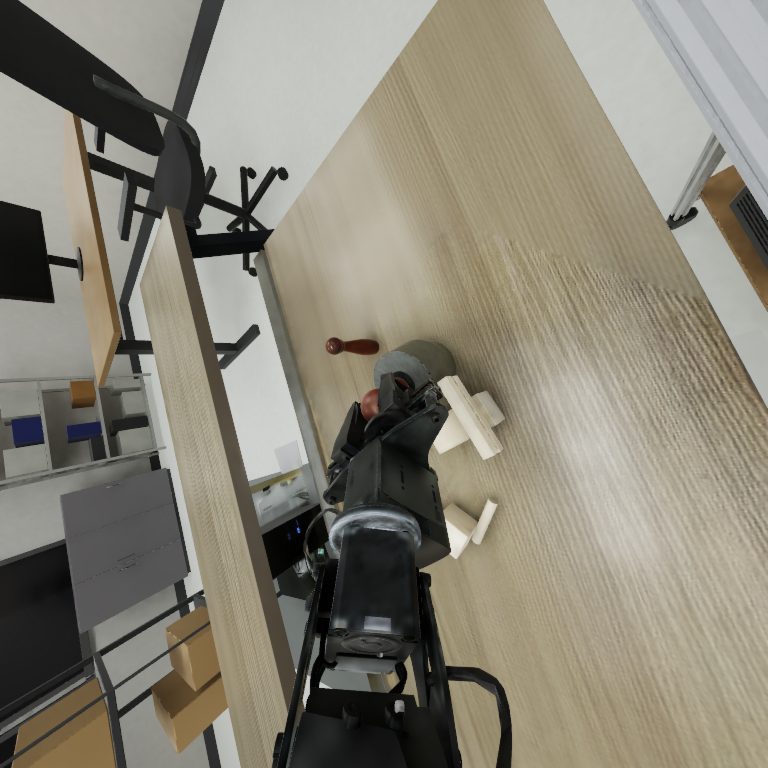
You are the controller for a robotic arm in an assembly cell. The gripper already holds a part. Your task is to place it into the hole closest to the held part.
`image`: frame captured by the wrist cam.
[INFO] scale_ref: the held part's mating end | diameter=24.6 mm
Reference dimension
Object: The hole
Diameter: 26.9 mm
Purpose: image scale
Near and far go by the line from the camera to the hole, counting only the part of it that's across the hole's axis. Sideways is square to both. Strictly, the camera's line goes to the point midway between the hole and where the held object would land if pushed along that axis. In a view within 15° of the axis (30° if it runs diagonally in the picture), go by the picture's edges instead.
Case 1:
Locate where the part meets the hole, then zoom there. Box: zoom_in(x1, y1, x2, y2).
zoom_in(340, 330, 460, 450)
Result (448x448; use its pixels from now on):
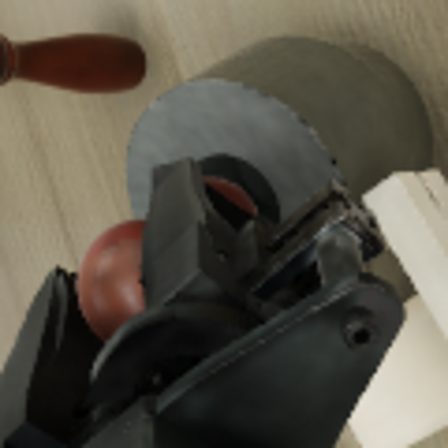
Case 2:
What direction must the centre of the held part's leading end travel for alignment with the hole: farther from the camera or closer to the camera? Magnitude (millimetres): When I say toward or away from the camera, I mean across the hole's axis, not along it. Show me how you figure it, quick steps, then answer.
Leading end at (215, 222), hole at (231, 205)
Gap along the axis ≈ 6.9 mm
Pushed straight in, it lands at (229, 211)
Its miss has a component of 4.2 px farther from the camera
Scale that way ≈ 3.17 px/mm
Offset = 4.2 / 3.17 = 1.3 mm
Final answer: closer, 1.3 mm
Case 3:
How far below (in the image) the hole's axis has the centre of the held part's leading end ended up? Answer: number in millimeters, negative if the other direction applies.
0.8
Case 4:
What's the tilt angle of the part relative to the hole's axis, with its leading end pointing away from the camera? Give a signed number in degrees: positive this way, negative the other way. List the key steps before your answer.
If it were straight, the part would be seen about 41° from end-on
It's seen about 23° from end-on
Its rear end leans 41 - 23 = 18° closer to the camera, so its leading end points farther from the camera
Final answer: 18
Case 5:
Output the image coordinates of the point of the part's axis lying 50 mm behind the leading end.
(141, 292)
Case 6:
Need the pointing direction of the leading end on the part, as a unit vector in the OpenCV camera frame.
[0.33, -0.25, 0.91]
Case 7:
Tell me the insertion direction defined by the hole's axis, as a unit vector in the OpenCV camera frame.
[0.55, -0.39, 0.74]
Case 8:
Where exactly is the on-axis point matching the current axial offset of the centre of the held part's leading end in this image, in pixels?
(216, 217)
